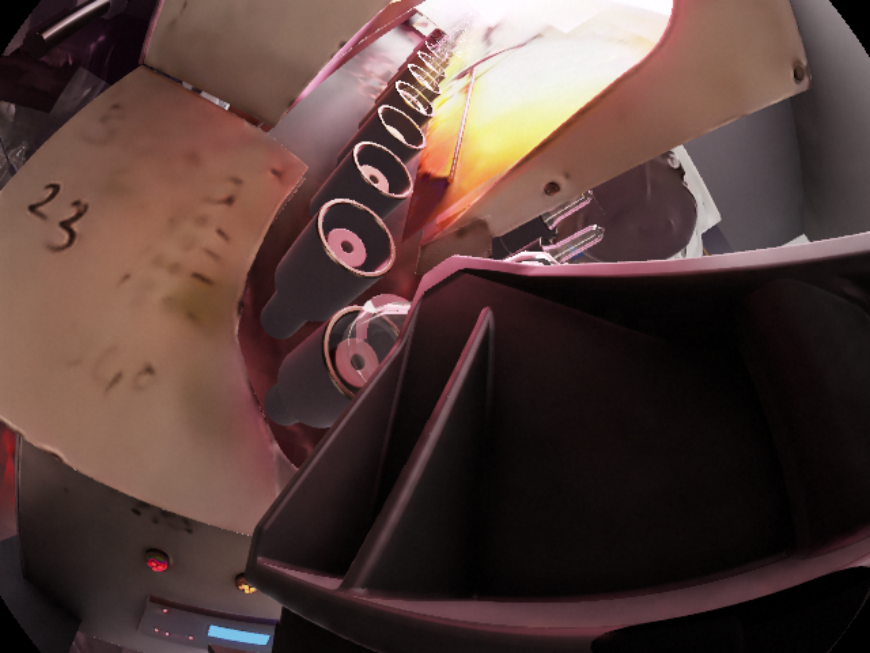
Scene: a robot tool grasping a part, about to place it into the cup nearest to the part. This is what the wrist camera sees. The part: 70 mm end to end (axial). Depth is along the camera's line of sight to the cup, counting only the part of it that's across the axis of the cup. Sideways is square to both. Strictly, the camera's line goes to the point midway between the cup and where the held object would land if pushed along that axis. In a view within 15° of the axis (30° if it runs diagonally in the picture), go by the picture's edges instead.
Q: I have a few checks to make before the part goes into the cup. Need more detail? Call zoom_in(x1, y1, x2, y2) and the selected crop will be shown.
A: zoom_in(290, 260, 460, 430)
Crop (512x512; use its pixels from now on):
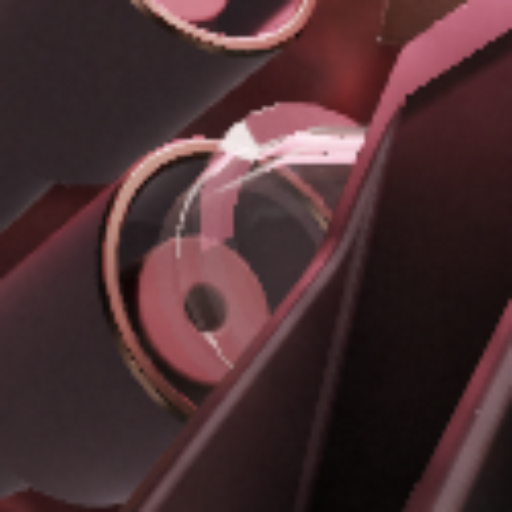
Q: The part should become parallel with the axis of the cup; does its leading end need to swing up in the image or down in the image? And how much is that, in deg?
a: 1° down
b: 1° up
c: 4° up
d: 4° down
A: d
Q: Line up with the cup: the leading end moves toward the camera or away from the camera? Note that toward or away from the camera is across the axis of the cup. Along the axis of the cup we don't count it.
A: away
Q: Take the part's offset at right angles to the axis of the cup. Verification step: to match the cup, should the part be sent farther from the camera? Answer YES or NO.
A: YES
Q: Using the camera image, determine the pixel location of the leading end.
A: (253, 282)
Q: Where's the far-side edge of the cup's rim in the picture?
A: (334, 236)
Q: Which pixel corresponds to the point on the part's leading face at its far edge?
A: (326, 241)
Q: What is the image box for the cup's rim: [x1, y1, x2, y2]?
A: [120, 155, 356, 425]
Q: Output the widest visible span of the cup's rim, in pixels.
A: 285 px
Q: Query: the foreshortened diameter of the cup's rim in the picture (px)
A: 217 px
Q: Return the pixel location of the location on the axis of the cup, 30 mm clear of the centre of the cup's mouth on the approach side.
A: (415, 190)
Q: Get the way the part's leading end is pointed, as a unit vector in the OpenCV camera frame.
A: [-0.70, 0.30, 0.65]
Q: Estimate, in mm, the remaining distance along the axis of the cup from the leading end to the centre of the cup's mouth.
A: 7.7 mm
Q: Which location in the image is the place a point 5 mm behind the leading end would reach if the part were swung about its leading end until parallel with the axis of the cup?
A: (280, 267)
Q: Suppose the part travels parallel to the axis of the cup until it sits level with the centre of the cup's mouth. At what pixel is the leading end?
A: (216, 303)
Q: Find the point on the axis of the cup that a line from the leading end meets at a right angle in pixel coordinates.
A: (284, 264)
